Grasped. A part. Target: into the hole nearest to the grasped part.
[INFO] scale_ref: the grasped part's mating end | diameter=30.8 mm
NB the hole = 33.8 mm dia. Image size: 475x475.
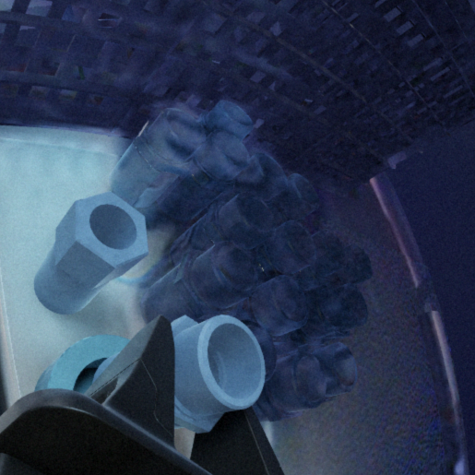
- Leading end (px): (127, 393)
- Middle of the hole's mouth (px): (114, 400)
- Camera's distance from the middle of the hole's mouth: 15.1 cm
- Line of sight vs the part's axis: 32°
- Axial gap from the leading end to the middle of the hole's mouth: 5 mm
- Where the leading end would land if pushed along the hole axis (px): (121, 396)
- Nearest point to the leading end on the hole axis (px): (120, 397)

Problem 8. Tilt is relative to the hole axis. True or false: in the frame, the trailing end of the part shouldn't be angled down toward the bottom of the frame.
True

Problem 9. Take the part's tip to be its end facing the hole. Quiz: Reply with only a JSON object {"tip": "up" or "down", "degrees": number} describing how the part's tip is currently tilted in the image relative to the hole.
{"tip": "up", "degrees": 2}

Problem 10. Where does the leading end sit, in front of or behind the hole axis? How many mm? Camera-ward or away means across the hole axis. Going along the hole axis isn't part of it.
Behind, 4 mm

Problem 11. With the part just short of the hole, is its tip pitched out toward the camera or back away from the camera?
Out toward the camera
